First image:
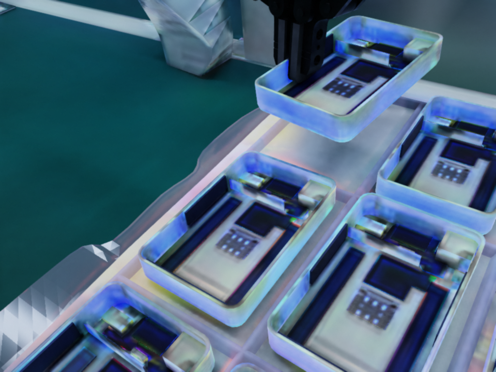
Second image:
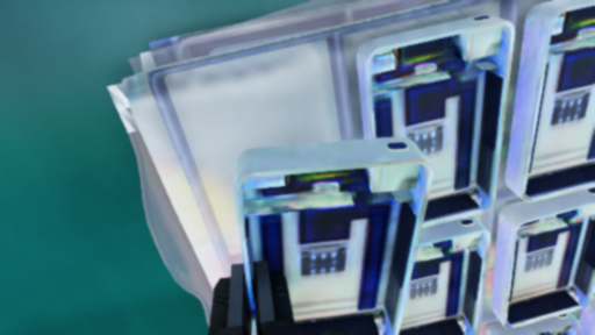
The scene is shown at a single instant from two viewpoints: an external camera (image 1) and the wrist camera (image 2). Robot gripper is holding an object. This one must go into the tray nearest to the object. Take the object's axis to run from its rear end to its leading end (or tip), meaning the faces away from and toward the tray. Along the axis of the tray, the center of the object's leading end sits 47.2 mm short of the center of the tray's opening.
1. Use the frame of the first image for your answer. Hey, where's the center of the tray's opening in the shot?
(337, 127)

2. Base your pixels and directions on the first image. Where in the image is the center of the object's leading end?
(350, 85)

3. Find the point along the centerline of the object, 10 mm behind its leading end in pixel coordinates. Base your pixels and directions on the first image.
(350, 71)

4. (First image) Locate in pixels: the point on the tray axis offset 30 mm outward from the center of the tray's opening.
(339, 91)

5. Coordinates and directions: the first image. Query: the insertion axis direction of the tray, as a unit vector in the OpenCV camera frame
[0.08, 0.75, 0.66]

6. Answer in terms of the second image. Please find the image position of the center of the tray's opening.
(273, 166)

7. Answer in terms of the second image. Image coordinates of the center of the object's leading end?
(323, 245)

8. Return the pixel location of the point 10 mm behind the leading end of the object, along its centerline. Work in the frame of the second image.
(327, 262)

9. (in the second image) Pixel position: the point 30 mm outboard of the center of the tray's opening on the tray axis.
(279, 199)

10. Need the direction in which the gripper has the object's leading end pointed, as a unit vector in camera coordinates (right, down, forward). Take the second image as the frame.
[-0.13, -0.54, 0.83]

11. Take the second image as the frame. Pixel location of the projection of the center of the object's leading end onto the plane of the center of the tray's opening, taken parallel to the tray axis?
(305, 186)

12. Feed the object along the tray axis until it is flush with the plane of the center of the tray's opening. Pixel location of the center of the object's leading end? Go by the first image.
(345, 145)

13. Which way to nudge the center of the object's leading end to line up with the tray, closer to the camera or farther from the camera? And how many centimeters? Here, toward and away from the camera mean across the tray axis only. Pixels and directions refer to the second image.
1.71 cm closer

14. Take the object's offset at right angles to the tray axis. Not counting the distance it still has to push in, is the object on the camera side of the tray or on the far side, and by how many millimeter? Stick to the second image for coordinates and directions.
On the far side, 17.1 mm.

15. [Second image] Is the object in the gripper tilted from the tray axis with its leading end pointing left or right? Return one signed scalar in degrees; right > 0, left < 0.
1

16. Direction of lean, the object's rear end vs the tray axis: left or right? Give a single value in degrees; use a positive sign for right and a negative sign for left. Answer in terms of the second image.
-1

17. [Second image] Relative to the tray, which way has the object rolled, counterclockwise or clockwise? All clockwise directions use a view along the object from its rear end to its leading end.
clockwise

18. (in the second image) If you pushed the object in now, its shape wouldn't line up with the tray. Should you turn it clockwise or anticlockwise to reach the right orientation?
Turn it anticlockwise.

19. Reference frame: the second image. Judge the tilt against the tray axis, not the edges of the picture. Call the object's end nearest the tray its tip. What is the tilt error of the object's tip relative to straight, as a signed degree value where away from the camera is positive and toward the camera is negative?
-2°

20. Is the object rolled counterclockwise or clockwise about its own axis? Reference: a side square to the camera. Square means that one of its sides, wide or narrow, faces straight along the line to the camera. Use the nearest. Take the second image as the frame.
clockwise

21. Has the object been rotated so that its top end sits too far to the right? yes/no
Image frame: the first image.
no

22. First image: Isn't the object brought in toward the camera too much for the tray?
Yes

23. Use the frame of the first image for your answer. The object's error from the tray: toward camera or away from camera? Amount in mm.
Toward camera, 21.3 mm.
